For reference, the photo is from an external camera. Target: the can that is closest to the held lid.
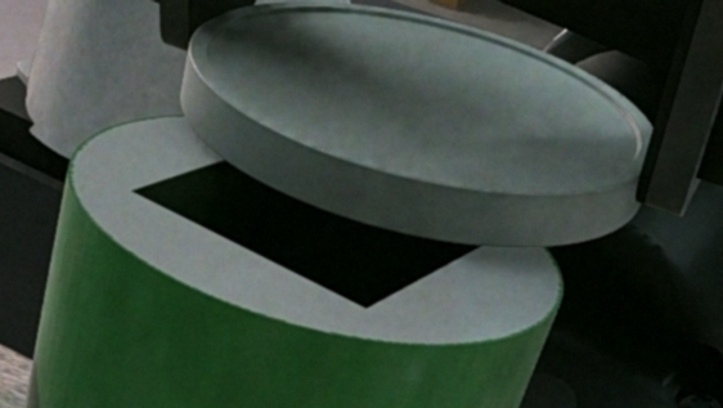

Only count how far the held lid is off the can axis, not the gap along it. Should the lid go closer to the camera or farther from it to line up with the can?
Closer

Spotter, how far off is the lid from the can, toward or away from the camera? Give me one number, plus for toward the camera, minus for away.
-32.6 mm

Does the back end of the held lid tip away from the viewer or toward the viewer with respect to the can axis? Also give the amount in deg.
Toward, 3°

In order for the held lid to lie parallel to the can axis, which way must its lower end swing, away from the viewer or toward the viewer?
Toward

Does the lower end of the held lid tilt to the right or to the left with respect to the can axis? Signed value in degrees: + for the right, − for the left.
2

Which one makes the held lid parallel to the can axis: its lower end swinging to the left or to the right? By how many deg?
Left, 2°
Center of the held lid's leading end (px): [409, 136]
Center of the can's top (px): [318, 213]
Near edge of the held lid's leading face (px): [387, 231]
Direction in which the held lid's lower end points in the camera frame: [-0.16, 0.84, 0.52]
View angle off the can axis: 69°
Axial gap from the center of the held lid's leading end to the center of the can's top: 2.9 mm
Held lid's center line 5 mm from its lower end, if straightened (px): [419, 104]
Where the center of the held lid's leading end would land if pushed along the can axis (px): [404, 154]
